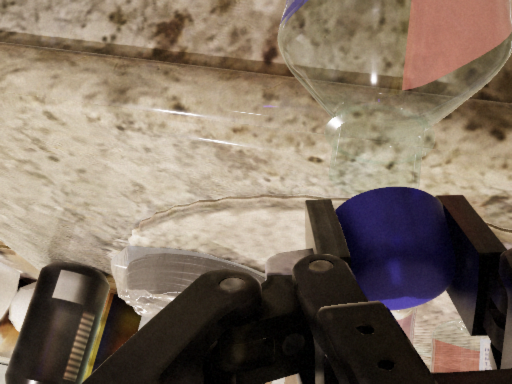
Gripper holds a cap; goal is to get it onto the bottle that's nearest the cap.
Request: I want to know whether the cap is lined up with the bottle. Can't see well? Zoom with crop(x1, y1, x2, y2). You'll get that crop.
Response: crop(270, 80, 510, 320)
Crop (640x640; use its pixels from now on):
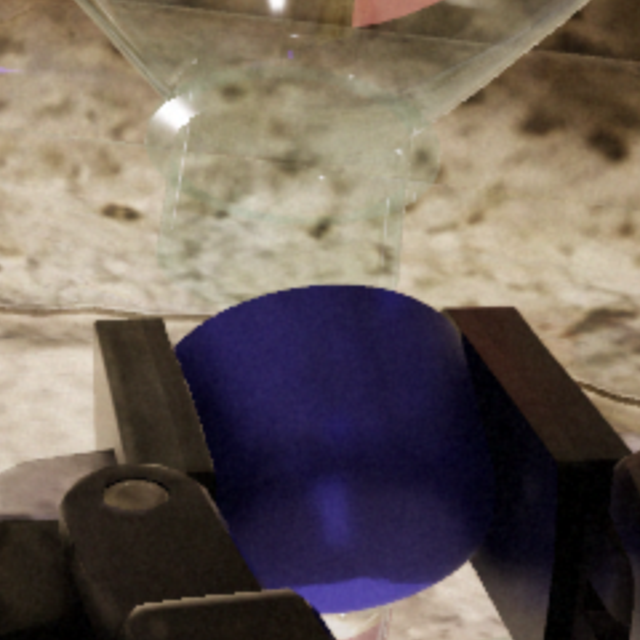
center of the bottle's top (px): x=275, y=268
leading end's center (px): x=307, y=381
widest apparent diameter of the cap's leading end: 313 px
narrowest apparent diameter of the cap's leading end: 181 px
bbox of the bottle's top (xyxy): [155, 210, 400, 319]
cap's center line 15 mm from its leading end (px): x=331, y=506
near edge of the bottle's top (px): x=280, y=210
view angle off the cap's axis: 54.0 degrees
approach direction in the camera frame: [0.19, -0.90, 0.40]
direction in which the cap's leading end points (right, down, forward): [-0.02, -0.76, 0.64]
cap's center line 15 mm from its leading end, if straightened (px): x=291, y=521
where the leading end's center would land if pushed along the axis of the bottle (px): x=319, y=269

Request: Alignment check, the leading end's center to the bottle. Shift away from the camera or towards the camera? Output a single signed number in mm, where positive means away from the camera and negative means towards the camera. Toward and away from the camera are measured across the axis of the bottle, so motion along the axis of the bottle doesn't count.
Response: 0.8

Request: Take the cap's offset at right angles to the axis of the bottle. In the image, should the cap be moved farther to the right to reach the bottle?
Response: No

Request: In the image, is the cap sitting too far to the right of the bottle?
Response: Yes

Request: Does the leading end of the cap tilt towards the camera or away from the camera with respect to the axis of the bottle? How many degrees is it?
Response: 14.9 degrees away

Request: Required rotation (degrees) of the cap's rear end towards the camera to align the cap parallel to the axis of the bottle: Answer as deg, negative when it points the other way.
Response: -14.9

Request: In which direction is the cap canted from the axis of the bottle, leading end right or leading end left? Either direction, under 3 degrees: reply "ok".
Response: left

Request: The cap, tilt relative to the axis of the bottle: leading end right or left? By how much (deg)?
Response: 13.5 degrees left
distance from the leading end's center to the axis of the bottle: 4.6 mm
